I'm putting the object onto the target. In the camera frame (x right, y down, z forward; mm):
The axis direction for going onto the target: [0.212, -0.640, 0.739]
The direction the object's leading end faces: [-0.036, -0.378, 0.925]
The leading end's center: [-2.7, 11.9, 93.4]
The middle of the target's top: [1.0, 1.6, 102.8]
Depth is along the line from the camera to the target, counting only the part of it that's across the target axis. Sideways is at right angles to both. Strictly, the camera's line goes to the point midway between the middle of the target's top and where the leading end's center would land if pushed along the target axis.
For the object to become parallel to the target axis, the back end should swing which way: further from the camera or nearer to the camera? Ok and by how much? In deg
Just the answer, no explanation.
Further, 22°

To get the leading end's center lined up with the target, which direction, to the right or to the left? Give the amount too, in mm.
Right, 0.3 mm

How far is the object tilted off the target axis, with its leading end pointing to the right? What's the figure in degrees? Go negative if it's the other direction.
-9

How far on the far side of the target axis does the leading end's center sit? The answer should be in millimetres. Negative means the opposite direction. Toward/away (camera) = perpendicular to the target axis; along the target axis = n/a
1.7
